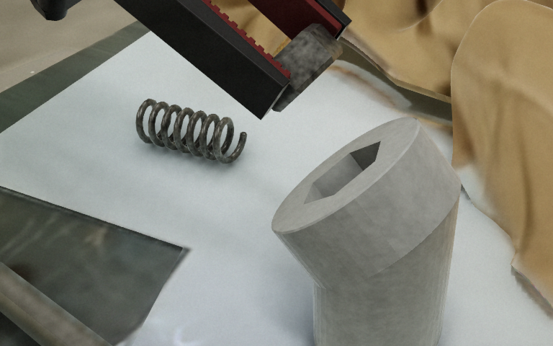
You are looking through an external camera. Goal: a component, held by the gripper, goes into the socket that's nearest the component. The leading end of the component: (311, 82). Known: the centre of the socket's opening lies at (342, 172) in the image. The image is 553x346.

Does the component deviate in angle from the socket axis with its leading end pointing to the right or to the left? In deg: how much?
6° right
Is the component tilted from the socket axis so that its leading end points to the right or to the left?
Right
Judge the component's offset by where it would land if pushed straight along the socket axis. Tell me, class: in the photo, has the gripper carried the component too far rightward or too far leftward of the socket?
It has carried it too far rightward.
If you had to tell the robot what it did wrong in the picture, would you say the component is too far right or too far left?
I'd say it's too far right.
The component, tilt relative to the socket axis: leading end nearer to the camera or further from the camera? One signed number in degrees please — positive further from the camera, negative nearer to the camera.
-7
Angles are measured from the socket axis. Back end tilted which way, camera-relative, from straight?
Away from the camera.
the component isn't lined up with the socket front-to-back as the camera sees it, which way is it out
back, away from the camera
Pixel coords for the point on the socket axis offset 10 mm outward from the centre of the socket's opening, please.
(325, 150)
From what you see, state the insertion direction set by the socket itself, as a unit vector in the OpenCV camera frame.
[0.61, 0.77, 0.20]
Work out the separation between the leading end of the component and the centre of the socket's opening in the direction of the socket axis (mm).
30
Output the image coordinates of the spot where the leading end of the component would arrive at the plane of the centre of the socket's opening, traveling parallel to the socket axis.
(359, 145)
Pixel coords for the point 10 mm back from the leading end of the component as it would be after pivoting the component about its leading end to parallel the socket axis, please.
(295, 60)
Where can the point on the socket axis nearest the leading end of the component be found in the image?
(291, 106)
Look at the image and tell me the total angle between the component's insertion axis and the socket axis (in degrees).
9
